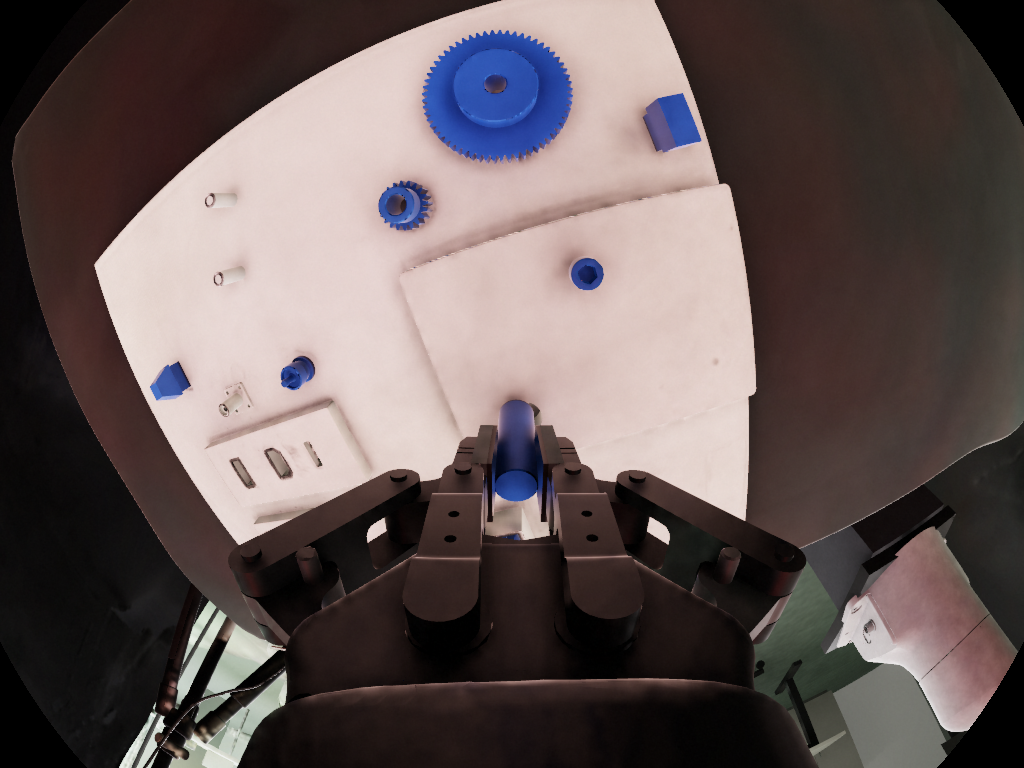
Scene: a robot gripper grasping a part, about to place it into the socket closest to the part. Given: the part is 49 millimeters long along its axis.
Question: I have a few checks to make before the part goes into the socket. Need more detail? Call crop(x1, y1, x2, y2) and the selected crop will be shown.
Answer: crop(410, 350, 580, 520)
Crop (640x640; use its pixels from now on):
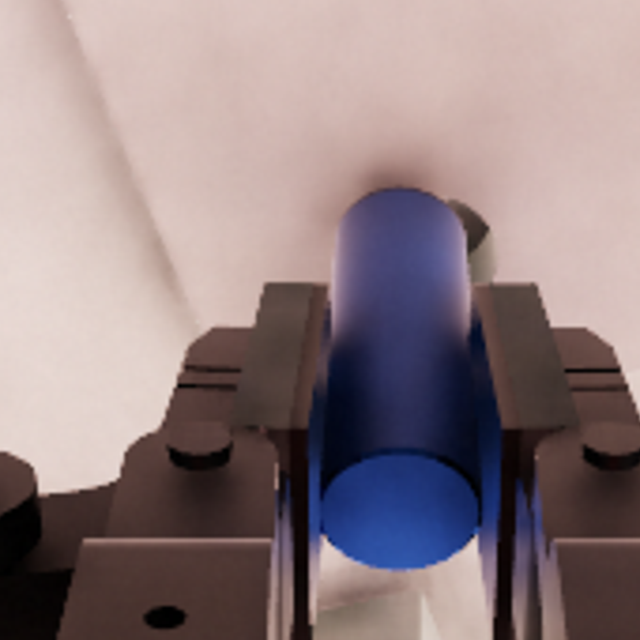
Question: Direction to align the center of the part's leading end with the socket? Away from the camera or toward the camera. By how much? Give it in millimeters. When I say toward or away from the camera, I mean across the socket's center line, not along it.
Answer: away, 3.6 mm
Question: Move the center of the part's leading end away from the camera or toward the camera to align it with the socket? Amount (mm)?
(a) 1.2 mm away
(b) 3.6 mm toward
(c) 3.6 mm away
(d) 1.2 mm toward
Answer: c
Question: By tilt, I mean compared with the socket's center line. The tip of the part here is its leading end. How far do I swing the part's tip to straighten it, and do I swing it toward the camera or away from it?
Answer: 4°, away from the camera
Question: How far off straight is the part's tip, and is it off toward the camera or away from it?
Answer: 4°, toward the camera
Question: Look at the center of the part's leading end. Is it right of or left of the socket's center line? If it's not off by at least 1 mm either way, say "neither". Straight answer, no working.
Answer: left
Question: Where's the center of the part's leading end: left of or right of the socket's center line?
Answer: left
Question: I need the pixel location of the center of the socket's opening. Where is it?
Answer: [429, 258]
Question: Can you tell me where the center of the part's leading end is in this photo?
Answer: [400, 241]
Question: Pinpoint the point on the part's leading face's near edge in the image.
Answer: [399, 184]
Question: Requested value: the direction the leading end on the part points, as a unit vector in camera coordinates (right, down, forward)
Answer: [0.01, -0.46, 0.89]
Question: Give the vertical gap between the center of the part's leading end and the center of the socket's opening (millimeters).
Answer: 2.3 mm
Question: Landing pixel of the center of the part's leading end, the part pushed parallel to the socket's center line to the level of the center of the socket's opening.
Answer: [400, 233]
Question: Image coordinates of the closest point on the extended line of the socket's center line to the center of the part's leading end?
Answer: [429, 267]
